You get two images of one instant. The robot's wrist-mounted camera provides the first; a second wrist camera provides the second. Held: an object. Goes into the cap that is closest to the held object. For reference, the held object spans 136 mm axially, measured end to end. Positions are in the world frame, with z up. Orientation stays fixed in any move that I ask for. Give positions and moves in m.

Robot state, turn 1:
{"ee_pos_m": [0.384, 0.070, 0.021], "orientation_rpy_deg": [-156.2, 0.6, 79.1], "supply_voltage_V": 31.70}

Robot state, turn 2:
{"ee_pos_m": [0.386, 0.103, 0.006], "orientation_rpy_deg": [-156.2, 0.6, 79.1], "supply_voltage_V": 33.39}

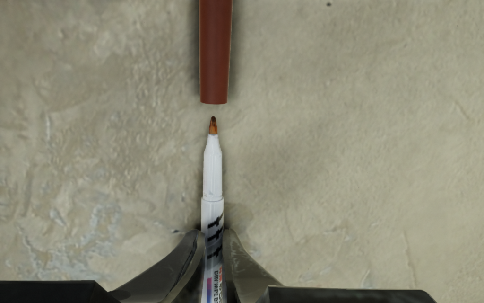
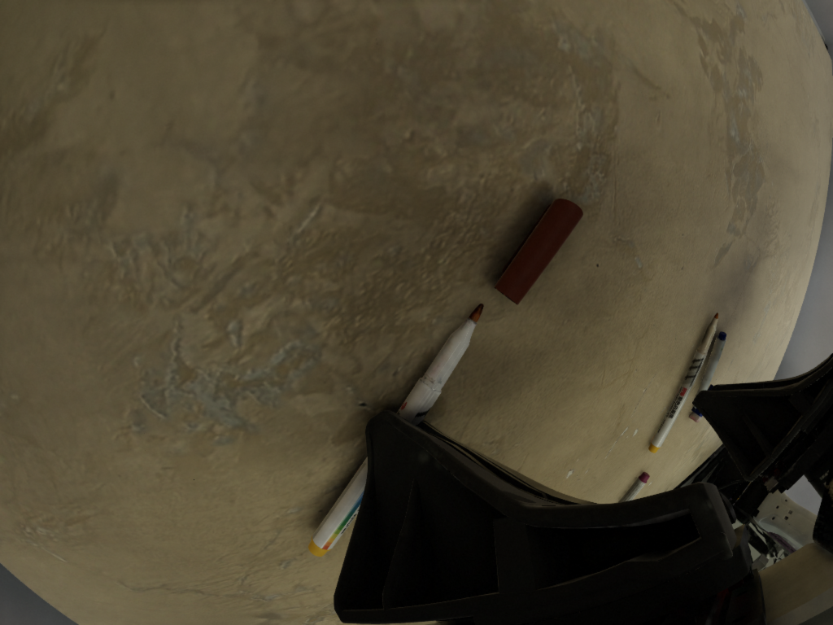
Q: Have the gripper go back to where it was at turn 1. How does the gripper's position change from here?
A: [-0.002, -0.033, 0.015]

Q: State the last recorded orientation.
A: [-156.2, 0.6, 79.1]
